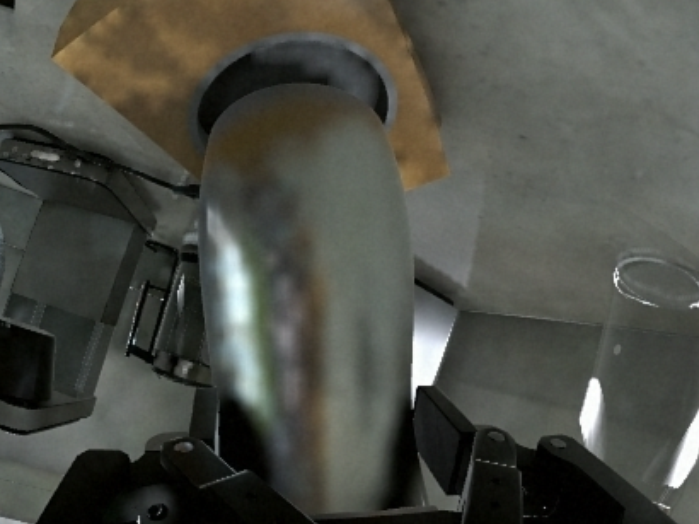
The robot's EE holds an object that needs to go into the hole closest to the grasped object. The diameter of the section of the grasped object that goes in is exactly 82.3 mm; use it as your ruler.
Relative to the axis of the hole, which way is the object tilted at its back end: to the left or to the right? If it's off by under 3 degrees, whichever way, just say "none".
left

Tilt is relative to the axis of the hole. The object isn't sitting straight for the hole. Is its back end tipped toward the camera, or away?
Away

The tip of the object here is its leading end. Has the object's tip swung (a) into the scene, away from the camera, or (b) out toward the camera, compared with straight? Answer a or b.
b

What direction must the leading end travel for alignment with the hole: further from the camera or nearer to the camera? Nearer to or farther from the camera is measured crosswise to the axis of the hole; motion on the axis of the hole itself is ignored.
nearer

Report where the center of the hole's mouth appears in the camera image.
x=294, y=119

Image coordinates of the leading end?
x=297, y=142

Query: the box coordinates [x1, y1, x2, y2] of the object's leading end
[211, 81, 382, 189]

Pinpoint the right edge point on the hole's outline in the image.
x=388, y=101

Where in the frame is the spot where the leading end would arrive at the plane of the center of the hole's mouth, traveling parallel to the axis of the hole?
x=294, y=132
